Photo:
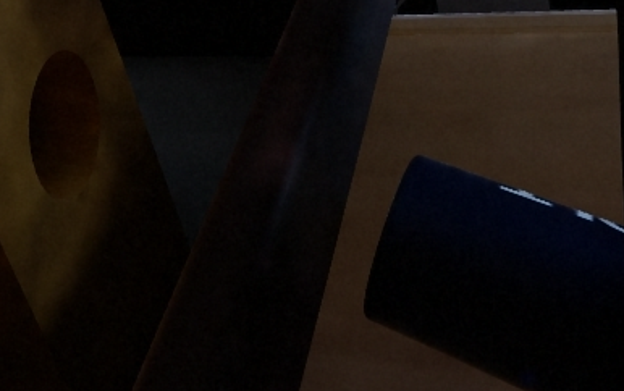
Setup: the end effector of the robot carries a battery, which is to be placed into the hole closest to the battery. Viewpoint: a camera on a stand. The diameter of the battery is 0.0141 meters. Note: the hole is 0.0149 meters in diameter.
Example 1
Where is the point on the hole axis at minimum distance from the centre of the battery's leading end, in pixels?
[378, 142]
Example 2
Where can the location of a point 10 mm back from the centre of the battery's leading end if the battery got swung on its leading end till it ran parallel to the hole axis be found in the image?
[533, 249]
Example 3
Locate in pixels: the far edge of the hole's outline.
[99, 129]
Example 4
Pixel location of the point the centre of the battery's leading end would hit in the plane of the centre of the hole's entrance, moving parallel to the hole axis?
[76, 199]
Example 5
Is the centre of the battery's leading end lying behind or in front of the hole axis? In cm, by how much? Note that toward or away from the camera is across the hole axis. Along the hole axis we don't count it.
Behind, 0.26 cm
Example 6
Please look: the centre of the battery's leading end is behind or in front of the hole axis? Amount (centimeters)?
Behind, 0.26 cm
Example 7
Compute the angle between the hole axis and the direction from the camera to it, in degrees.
62°
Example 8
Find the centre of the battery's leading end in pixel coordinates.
[389, 234]
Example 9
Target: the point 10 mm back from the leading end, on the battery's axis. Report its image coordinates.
[530, 291]
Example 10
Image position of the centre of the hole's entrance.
[66, 124]
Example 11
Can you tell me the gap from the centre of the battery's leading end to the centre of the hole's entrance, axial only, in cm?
2.88 cm
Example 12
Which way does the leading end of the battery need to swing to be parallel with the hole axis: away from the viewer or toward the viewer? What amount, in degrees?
Away, 5°
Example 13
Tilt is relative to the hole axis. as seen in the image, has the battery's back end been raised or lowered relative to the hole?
it's been lowered.
